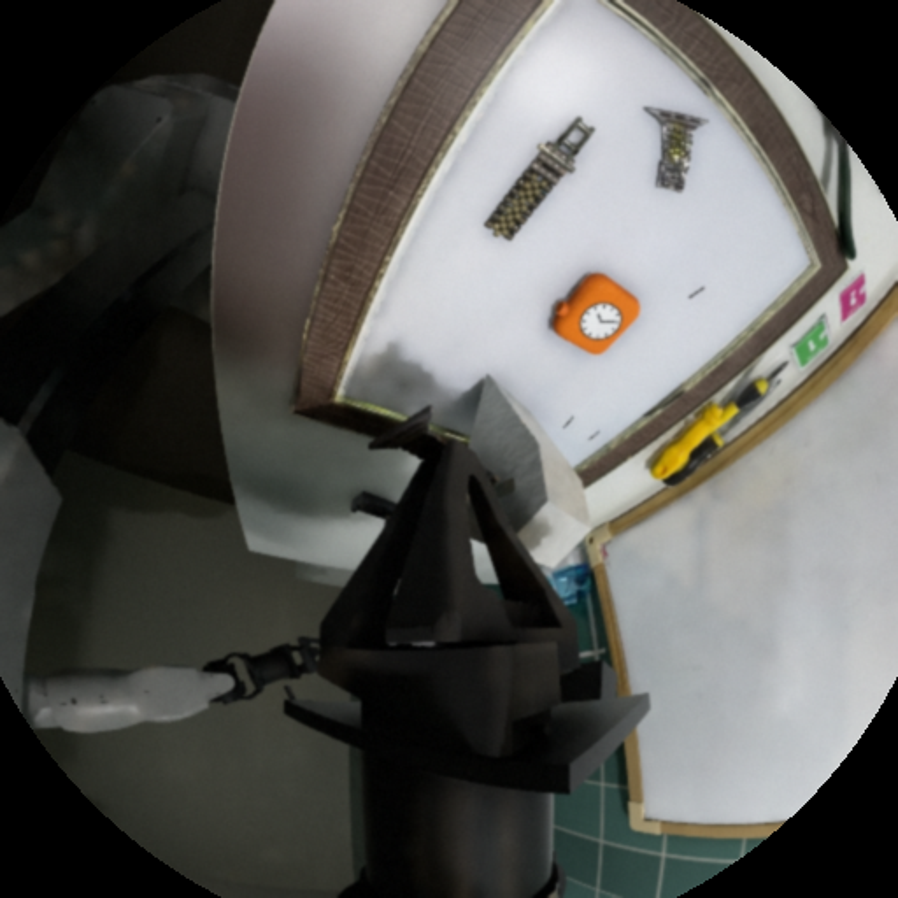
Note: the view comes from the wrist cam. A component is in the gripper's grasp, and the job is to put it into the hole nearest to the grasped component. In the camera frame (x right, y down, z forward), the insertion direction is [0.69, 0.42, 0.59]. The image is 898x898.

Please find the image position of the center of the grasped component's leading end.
(489, 485)

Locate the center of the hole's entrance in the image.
(498, 491)

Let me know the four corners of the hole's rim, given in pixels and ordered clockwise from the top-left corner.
(481, 491), (514, 477), (515, 491), (482, 504)

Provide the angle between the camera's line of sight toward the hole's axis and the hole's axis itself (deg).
43 degrees

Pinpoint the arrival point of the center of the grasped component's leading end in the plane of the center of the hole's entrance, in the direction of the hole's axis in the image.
(493, 488)

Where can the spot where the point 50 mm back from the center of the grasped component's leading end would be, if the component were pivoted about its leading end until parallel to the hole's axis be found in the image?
(403, 435)

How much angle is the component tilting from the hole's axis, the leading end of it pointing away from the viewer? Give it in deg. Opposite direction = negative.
+1

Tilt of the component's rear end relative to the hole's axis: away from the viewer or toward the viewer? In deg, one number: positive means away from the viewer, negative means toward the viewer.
-1

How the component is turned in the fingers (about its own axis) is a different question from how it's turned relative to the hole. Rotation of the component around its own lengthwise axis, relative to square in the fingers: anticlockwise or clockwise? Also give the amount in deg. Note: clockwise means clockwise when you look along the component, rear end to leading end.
Clockwise, 2 degrees

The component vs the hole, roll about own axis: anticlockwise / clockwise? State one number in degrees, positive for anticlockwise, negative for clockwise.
-1
